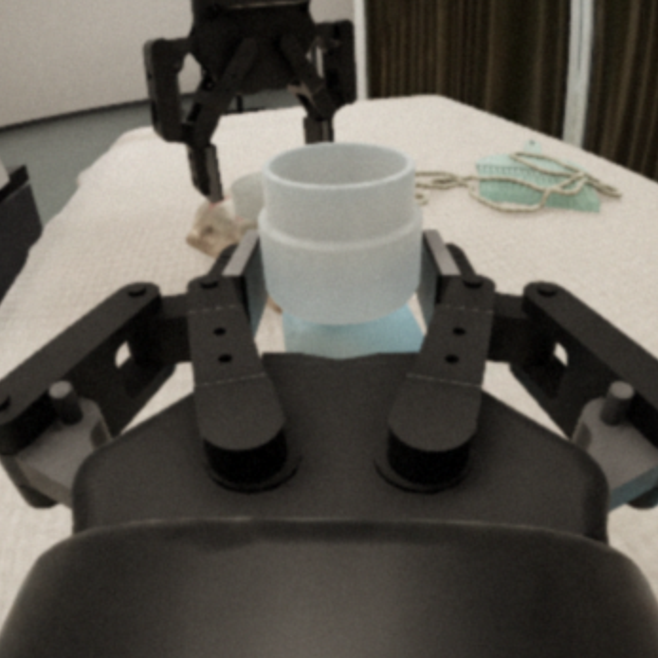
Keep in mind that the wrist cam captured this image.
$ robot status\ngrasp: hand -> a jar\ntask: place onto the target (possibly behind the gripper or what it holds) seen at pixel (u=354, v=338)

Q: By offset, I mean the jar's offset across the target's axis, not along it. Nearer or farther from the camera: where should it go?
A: farther
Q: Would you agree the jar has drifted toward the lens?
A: Yes
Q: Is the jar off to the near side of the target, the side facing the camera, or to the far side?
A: near
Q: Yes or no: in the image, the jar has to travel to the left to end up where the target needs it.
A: No
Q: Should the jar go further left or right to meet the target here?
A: right
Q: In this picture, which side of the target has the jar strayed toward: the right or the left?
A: It has strayed toward the left.
